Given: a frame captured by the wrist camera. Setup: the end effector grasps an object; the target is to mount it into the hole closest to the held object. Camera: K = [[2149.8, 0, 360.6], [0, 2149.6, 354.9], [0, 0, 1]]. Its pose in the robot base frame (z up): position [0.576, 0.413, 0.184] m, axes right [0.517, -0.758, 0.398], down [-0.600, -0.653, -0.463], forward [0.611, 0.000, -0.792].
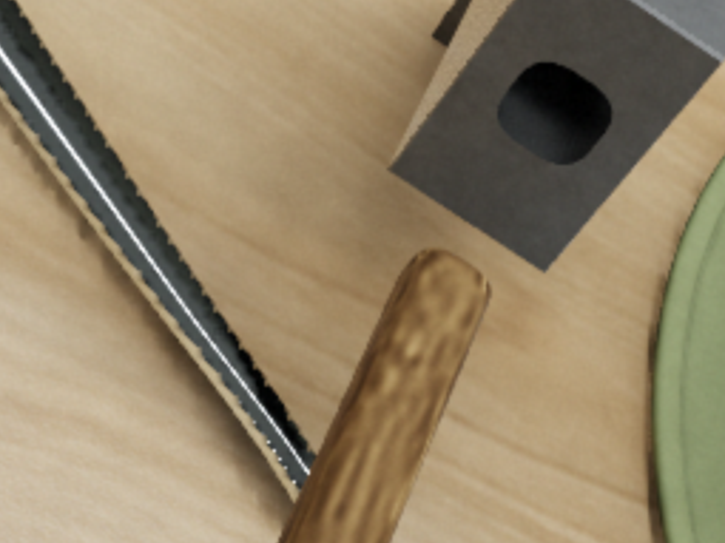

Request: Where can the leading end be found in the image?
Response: (445, 285)

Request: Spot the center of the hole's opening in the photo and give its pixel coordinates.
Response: (554, 114)

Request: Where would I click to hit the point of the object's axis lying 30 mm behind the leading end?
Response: (344, 516)

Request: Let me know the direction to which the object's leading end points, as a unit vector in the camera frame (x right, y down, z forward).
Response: [0.27, -0.57, 0.77]

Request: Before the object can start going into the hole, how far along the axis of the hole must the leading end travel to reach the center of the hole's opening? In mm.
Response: 25.7 mm

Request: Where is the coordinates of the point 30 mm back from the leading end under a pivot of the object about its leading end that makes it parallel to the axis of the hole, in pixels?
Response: (346, 518)

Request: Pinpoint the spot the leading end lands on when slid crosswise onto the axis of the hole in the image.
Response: (492, 270)

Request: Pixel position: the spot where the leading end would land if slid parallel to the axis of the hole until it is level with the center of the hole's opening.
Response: (511, 129)

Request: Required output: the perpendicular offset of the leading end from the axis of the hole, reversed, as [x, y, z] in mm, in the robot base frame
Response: [1.3, -2.1, 3.8]

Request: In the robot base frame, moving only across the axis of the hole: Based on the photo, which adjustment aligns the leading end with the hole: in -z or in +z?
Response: +z

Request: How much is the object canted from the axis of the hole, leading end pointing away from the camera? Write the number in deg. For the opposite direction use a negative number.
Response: 0

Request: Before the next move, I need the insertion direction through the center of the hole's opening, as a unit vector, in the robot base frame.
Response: [0.96, 0.18, -0.24]

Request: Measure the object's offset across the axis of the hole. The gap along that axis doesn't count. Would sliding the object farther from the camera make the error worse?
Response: Yes

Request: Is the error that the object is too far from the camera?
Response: Yes

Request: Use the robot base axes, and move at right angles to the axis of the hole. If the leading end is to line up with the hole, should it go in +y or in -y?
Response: -y
